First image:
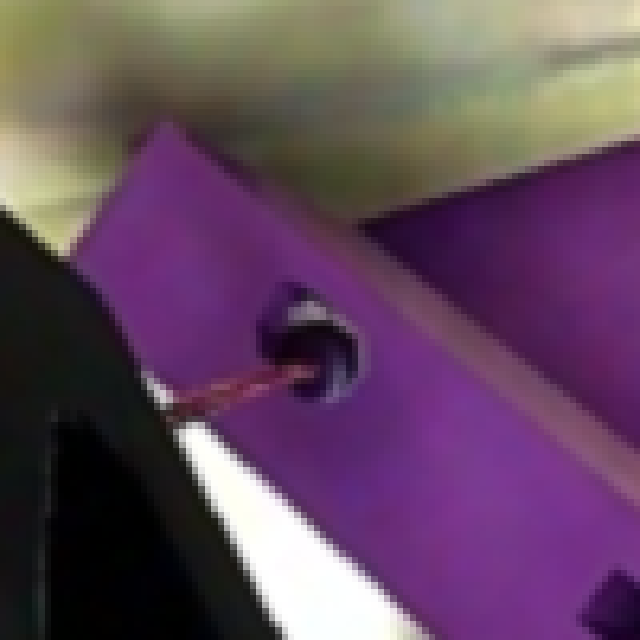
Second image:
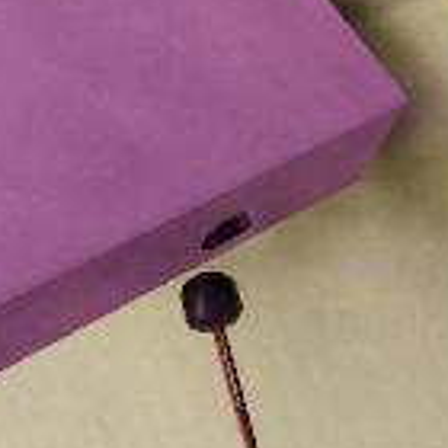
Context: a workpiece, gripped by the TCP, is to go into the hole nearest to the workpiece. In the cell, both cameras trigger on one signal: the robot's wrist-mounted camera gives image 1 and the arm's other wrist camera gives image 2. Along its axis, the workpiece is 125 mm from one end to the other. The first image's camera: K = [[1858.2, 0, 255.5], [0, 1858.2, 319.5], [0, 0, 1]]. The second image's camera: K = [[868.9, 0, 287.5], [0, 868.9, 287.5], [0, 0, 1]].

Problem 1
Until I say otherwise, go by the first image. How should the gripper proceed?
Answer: Swing the workpiece's tail end 9° up in the image and 17° away from the camera, pivoting on its leading end. Move the workpiece 6 mm away from the camera. Then slide it straight in.
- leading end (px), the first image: (327, 352)
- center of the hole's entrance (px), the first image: (292, 331)
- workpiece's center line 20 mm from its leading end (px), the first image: (251, 373)
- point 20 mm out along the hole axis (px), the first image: (159, 274)
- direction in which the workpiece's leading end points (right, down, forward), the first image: [0.28, -0.05, 0.96]
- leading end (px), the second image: (206, 281)
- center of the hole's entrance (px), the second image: (230, 229)
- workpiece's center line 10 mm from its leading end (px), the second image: (232, 363)
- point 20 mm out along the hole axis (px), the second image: (335, 374)
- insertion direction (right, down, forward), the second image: [-0.57, -0.79, 0.21]
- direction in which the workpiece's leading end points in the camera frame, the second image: [-0.31, -0.86, 0.40]
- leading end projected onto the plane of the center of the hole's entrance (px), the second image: (187, 255)
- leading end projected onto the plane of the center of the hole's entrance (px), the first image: (348, 361)
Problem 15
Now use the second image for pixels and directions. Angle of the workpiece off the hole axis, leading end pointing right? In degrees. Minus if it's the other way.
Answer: +15
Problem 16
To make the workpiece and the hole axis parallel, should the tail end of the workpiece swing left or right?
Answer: right
